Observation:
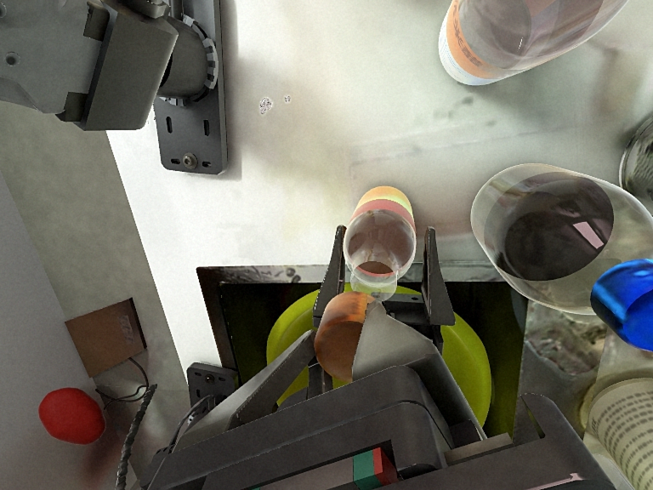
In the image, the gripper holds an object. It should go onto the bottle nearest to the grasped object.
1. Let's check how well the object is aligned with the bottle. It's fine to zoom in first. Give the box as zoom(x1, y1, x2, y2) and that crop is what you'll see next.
zoom(250, 240, 420, 410)
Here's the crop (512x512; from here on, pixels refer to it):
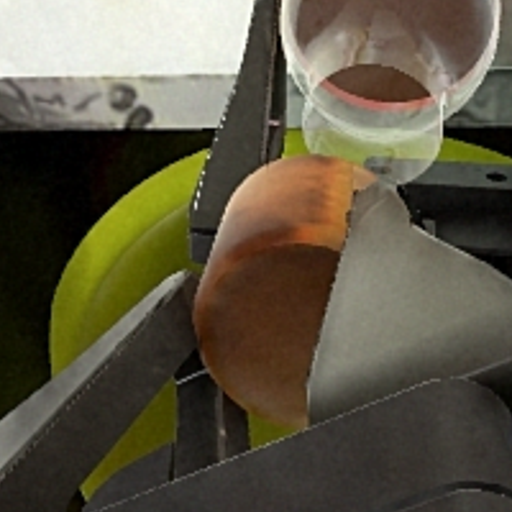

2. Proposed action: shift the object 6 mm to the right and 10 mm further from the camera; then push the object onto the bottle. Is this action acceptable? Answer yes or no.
No. That move goes the wrong way. Tilt the object's tail end 2 deg to the left and 8 deg further from the camera, pivoting on its leading end. Shift the object 6 mm to the right and 10 mm nearer to the camera. Then slide it straight on.

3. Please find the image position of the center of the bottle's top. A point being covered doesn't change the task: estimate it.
(371, 128)

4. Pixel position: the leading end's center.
(314, 244)

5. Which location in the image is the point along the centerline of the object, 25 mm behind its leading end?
(304, 324)

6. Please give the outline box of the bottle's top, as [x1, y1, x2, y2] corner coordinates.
[301, 64, 443, 189]

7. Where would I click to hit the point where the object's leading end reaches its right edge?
(410, 262)

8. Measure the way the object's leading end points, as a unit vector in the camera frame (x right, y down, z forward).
[0.14, -0.23, 0.96]

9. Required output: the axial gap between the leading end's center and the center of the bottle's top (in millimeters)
25 mm

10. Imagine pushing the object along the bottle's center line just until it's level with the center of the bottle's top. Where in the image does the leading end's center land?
(330, 169)

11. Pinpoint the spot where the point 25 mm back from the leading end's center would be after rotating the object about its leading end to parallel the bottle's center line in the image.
(294, 343)
